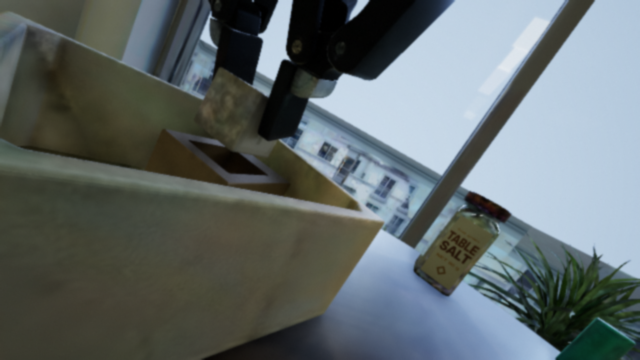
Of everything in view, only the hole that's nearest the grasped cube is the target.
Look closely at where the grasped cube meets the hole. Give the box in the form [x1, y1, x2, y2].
[120, 60, 270, 210]
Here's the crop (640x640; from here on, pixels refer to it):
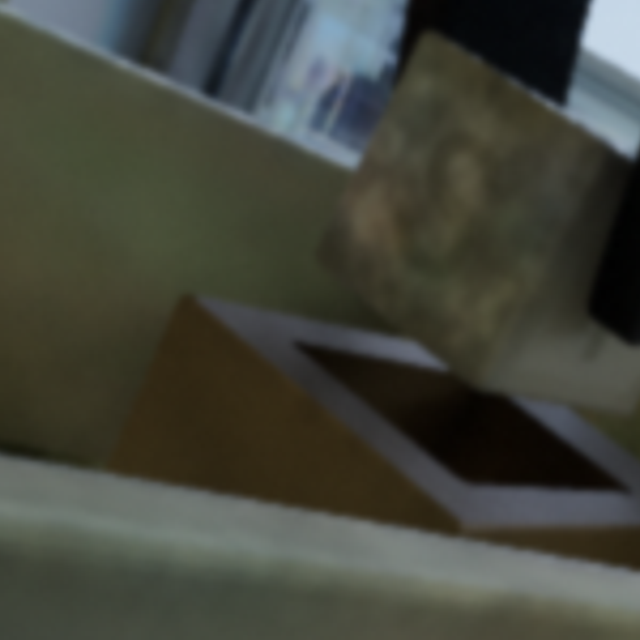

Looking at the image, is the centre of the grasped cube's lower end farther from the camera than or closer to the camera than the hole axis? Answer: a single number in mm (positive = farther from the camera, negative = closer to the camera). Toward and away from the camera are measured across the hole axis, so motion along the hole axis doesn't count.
2.4

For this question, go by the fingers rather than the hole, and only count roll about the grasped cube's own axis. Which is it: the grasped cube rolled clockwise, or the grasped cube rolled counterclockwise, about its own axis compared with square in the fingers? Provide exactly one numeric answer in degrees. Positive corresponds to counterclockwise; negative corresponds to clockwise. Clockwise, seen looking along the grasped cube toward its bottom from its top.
0

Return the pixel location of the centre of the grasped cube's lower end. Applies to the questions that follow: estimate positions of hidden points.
[479, 345]

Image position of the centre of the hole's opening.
[474, 422]

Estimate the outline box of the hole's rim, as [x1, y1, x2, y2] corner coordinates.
[287, 340, 635, 493]

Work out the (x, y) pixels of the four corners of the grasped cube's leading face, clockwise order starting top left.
[306, 258], [484, 310], [630, 421], [473, 392]

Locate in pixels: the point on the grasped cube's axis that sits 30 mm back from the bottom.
[594, 131]

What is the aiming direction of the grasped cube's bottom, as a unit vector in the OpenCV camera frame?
[-0.53, 0.83, 0.19]

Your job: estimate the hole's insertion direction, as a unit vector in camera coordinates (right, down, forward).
[-0.50, 0.84, 0.20]

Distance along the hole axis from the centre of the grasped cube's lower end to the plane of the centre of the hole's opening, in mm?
8.7 mm

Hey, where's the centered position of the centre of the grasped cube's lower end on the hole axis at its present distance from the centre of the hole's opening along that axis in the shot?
[504, 362]

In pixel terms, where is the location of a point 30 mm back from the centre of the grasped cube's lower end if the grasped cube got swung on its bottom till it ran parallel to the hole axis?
[588, 127]

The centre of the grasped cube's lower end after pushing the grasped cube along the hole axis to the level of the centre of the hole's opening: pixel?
[450, 405]
